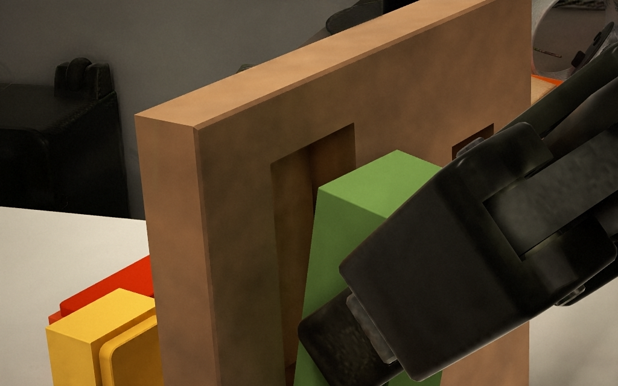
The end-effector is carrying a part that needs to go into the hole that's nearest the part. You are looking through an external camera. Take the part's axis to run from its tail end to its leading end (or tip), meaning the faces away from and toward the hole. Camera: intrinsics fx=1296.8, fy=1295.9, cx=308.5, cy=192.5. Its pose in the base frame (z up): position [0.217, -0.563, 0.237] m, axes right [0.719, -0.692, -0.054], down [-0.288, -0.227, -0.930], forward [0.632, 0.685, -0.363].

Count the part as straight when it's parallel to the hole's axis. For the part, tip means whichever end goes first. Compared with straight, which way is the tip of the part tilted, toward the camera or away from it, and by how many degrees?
Toward the camera, 5°
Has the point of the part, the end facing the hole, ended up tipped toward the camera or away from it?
Toward the camera
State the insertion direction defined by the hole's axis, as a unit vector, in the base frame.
[-0.16, 0.99, 0.00]
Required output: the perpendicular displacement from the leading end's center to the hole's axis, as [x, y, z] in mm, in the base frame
[2.3, 0.4, 2.3]
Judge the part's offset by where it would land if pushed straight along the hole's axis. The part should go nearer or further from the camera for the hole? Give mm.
Further, 0.9 mm.
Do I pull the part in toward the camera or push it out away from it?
Push it out away from the camera, 0.9 mm.
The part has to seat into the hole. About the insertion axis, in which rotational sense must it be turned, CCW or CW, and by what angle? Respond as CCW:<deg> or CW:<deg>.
CCW:2
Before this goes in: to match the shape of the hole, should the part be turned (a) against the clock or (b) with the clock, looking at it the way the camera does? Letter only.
a
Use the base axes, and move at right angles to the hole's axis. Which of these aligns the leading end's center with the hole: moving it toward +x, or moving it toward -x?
+x
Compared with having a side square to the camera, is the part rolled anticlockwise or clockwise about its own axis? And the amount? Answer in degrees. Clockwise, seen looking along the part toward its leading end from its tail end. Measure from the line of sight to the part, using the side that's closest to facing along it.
Anticlockwise, 34°
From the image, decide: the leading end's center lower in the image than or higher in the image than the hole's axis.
Lower
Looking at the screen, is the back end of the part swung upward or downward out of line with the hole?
downward
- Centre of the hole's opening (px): [321, 267]
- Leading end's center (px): [342, 286]
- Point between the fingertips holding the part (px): [371, 337]
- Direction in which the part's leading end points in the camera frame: [-0.79, -0.35, 0.51]
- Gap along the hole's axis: 0.80 cm
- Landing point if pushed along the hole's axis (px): [315, 279]
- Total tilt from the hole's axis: 10°
